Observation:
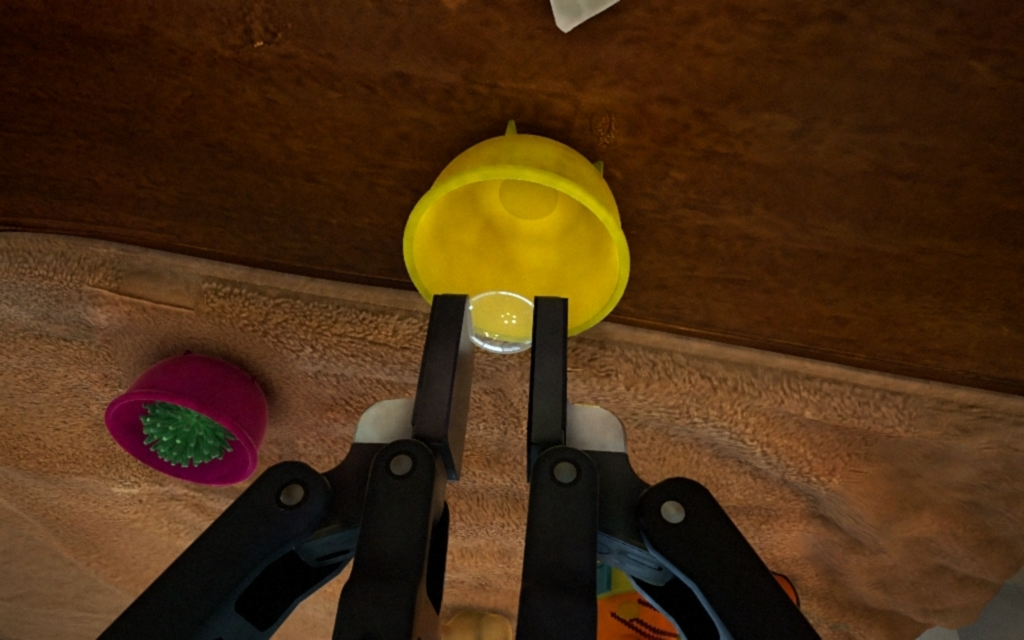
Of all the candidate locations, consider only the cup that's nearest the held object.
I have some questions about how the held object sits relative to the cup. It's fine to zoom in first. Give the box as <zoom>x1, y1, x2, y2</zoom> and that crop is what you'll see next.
<zoom>280, 30, 650, 400</zoom>
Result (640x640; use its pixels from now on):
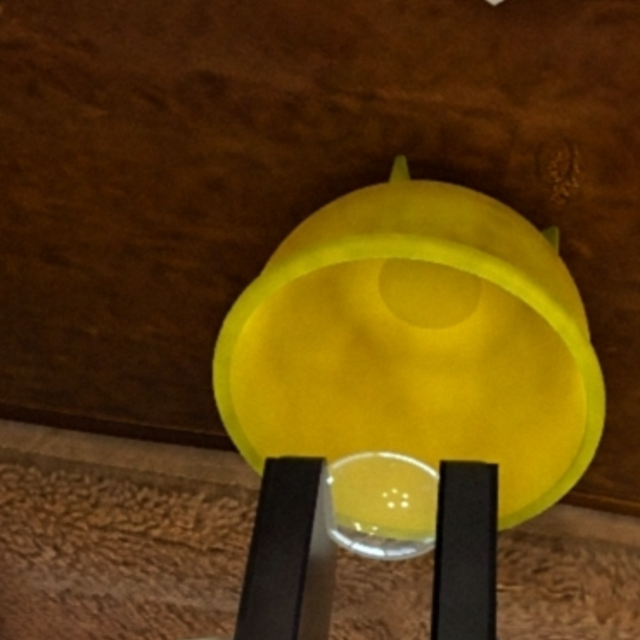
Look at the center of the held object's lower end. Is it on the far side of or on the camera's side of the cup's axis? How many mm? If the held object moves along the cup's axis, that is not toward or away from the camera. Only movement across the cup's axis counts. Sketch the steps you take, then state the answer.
Leading end at [385, 489], cup at [404, 411]
Gap along the axis ≈ 21.5 mm
Pushed straight in, it lands at [406, 387]
Its miss has a component of 24.4 px towards the camera
Scale that way ≈ 4.97 px/mm
Offset = 24.4 / 4.97 = 4.9 mm
Answer: camera's side, 4.9 mm
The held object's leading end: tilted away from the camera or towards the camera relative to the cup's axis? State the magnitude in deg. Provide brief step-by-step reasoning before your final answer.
Leading end at [385, 489]
10 mm back along its center line: [380, 548]
If it were straight, that would be at [374, 544]
The difference has a component of 2.7 px away from the camera
At about 5.02 px/mm, that's 2.7 / 5.02 = 0.5 mm
Its tail end leans asin(0.5 / 10) = 3° that way, so its leading end points towards the camera
Answer: towards, 3°
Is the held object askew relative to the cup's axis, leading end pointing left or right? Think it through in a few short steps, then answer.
Leading end at [385, 489]
10 mm back along its center line: [380, 548]
If it were straight, that would be at [374, 544]
The difference has a component of 6.0 px right
At about 7.71 px/mm, that's 6.0 / 7.71 = 0.8 mm
Its tail end leans asin(0.8 / 10) = 5° that way, so its leading end points left
Answer: left
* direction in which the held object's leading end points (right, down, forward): [0.06, -0.77, 0.64]
